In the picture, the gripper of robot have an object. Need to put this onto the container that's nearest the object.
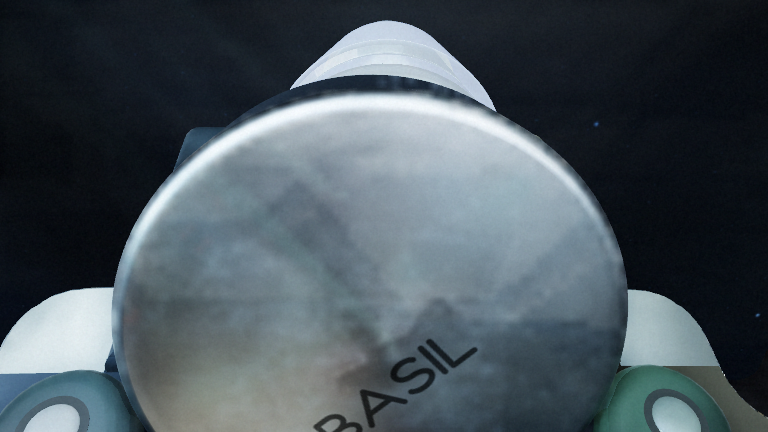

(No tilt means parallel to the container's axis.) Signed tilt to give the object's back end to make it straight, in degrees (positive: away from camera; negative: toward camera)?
+4°

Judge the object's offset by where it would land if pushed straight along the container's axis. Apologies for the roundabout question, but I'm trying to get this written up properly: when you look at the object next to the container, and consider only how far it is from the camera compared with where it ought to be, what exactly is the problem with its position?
It's too far from the camera

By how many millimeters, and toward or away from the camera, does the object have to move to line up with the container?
0.7 mm toward the camera.

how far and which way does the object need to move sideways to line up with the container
1.6 mm right

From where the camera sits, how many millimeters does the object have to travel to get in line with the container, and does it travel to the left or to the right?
1.6 mm, to the right

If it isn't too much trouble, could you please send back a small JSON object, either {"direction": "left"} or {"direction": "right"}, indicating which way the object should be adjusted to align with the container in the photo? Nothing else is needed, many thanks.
{"direction": "right"}

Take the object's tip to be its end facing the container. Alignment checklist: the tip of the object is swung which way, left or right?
left

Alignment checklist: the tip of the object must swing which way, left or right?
right

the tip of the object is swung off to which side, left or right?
left
